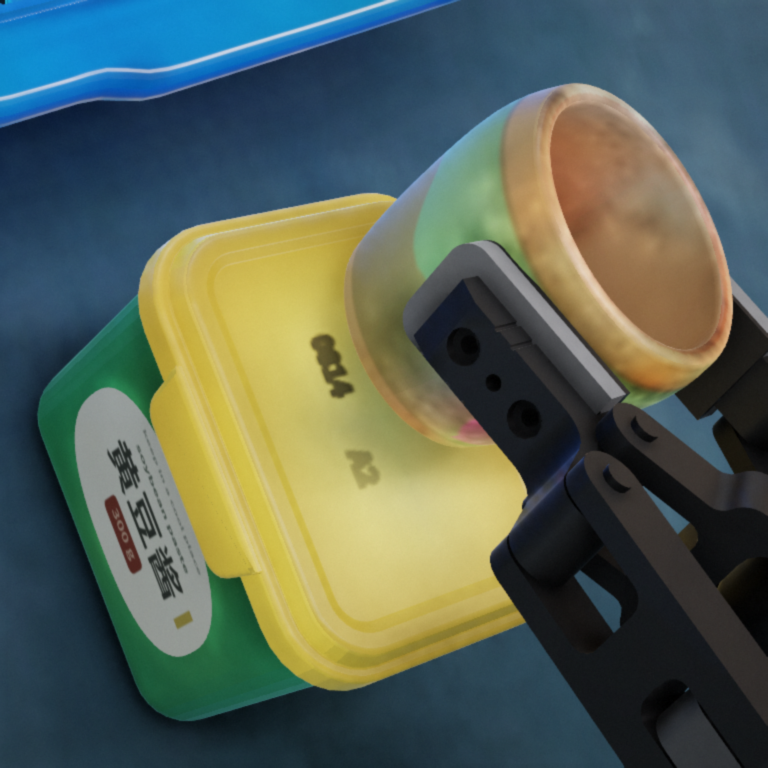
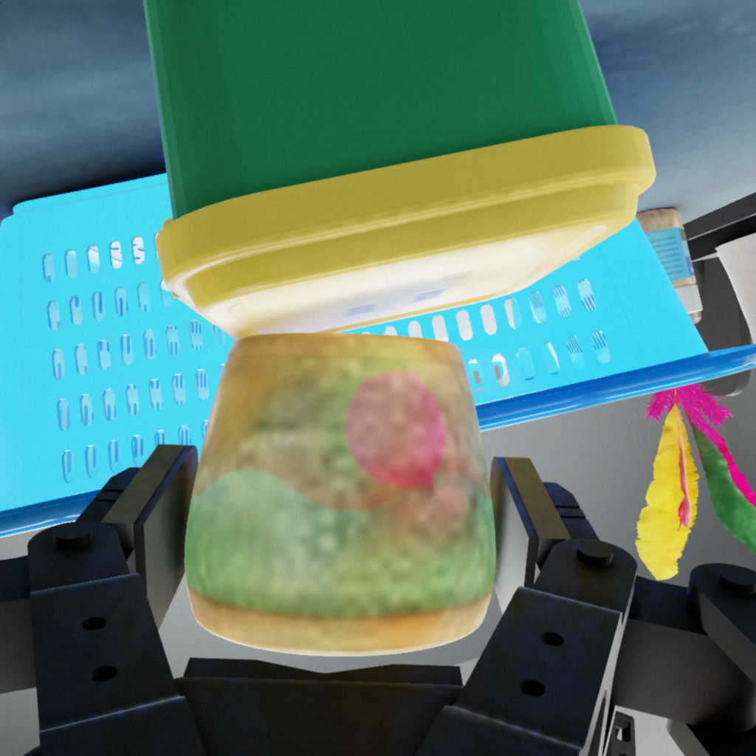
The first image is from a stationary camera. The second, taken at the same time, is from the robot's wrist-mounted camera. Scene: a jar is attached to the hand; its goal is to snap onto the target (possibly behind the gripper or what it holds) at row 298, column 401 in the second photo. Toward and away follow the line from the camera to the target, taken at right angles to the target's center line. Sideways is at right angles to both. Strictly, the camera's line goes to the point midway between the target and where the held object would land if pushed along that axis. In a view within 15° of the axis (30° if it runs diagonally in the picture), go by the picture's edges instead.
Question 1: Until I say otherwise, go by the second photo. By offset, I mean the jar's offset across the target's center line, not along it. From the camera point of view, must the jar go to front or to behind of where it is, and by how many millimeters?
To front, 10.1 mm
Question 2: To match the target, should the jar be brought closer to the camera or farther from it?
Closer
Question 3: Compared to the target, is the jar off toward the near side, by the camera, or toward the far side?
Toward the far side, 10.1 mm.
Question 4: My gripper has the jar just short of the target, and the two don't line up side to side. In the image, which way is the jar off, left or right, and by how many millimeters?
Left, 12.0 mm
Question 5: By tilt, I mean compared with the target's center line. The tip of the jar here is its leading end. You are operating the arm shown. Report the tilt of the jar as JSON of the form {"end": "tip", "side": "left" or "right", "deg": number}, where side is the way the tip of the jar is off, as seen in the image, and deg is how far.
{"end": "tip", "side": "right", "deg": 14}
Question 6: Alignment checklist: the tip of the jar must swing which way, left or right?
left
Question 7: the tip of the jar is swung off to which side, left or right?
right
